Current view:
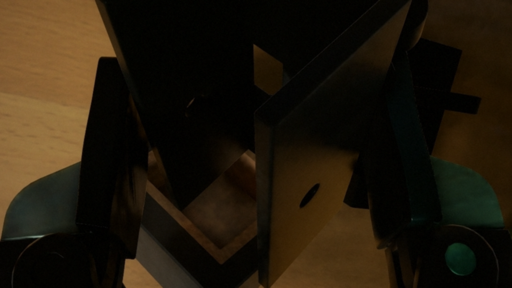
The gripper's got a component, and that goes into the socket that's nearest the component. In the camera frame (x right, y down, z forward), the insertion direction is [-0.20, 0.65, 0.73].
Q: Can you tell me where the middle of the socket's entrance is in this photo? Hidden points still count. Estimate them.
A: [215, 181]
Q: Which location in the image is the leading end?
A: [256, 207]
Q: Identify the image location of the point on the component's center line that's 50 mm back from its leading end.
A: [252, 100]
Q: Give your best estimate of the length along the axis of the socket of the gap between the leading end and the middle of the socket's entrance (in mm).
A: 10.1 mm
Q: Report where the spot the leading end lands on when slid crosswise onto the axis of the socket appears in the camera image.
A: [220, 160]
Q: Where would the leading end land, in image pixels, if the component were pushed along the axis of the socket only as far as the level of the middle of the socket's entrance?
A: [249, 226]
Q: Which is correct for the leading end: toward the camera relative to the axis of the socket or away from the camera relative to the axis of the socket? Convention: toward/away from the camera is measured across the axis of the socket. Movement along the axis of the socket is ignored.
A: Toward
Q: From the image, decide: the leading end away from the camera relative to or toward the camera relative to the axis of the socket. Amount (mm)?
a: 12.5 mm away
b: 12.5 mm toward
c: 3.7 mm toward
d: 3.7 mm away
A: b
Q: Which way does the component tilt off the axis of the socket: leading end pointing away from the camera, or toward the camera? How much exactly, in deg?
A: Away, 13°
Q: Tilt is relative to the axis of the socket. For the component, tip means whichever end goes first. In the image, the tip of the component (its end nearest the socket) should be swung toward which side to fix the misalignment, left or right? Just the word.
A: left
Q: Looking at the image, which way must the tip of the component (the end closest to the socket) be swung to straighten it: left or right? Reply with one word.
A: left
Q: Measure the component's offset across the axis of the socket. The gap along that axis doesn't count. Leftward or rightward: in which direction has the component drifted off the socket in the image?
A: Rightward
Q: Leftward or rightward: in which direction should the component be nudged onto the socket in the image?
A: Leftward
